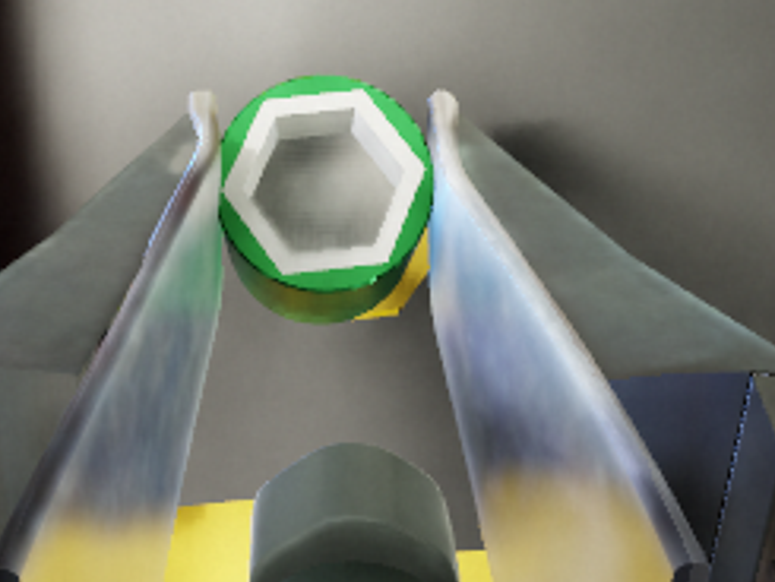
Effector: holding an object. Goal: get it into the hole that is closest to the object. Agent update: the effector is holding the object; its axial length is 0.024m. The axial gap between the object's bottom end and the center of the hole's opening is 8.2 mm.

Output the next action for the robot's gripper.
Swing the object's back end 15° left and 16° down in the image, pivoting on its leading end. Then guide it straight in.
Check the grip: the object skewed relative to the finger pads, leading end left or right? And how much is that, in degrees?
0°
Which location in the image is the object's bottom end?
(320, 228)
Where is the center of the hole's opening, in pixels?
(341, 220)
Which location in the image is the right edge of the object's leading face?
(414, 235)
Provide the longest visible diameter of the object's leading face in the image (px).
188 px
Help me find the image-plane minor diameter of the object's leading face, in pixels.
186 px
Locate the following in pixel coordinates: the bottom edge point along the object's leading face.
(320, 325)
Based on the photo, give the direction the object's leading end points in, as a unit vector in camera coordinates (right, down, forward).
[0.00, 0.37, 0.93]
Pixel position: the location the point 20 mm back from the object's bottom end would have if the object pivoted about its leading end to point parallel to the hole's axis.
(271, 243)
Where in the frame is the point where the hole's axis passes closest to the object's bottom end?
(325, 224)
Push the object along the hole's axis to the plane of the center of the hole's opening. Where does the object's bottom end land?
(336, 223)
